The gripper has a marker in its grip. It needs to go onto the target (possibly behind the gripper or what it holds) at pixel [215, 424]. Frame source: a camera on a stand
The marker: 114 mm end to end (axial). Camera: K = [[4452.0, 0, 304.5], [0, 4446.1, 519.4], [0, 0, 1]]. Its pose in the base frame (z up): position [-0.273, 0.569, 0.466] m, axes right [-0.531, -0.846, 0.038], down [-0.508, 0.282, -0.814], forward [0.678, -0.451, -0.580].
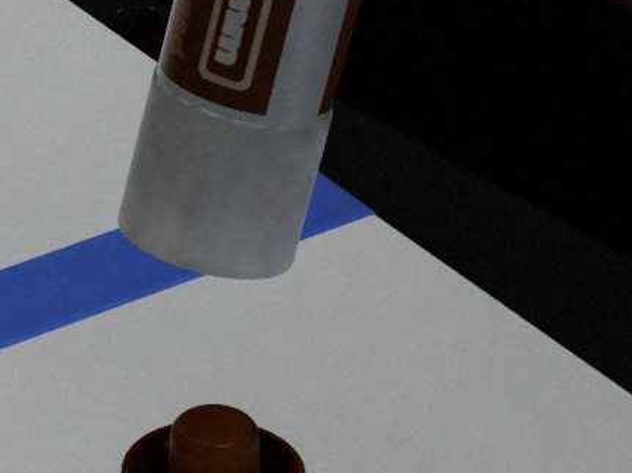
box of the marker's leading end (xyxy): [116, 202, 292, 281]
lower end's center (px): (205, 241)
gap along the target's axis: 20 mm
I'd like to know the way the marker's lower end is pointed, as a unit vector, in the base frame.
[-0.04, 0.27, -0.96]
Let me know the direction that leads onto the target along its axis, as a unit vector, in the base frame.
[0.00, 0.00, -1.00]
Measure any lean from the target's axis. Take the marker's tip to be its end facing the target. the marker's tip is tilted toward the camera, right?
yes
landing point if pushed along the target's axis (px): (200, 409)
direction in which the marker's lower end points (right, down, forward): [-0.24, 0.88, 0.41]
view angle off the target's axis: 56 degrees
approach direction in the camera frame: [-0.04, 0.81, 0.58]
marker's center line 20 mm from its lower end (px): (253, 54)
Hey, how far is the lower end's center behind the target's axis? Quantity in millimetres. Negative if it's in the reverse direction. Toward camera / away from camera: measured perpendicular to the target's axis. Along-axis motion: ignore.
+3
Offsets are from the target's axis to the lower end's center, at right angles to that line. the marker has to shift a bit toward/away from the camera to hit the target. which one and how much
toward, 3 mm
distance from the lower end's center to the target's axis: 3 mm
